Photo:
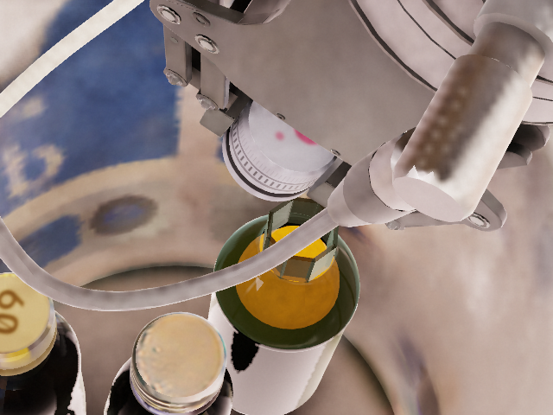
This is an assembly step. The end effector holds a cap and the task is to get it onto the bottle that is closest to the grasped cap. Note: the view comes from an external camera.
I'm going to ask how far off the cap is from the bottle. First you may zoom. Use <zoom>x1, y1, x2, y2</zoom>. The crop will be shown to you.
<zoom>150, 70, 420, 340</zoom>
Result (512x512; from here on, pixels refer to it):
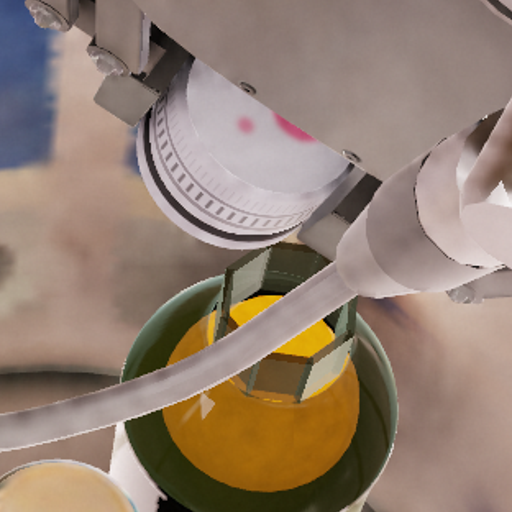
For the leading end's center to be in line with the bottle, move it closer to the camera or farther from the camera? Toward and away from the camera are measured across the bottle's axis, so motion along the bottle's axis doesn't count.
closer
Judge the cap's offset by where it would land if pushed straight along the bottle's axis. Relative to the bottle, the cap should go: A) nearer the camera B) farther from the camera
A
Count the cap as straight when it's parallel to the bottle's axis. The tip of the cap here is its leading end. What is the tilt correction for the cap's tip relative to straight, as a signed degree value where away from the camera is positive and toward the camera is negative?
-3°
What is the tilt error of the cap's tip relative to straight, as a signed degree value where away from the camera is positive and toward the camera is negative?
+3°
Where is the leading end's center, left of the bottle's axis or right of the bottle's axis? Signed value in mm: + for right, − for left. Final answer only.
-15.1
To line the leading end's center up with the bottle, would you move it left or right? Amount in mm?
15.1 mm right
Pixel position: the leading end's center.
(229, 158)
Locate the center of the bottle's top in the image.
(289, 300)
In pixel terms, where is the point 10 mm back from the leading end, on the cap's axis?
(253, 131)
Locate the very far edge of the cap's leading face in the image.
(254, 79)
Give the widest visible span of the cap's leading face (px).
195
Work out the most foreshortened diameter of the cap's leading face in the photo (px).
165
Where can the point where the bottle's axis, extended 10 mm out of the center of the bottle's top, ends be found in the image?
(299, 271)
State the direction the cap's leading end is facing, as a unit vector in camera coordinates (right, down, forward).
[-0.36, 0.35, 0.87]
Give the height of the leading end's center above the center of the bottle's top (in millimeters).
34.6
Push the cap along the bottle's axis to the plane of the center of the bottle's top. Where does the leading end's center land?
(203, 269)
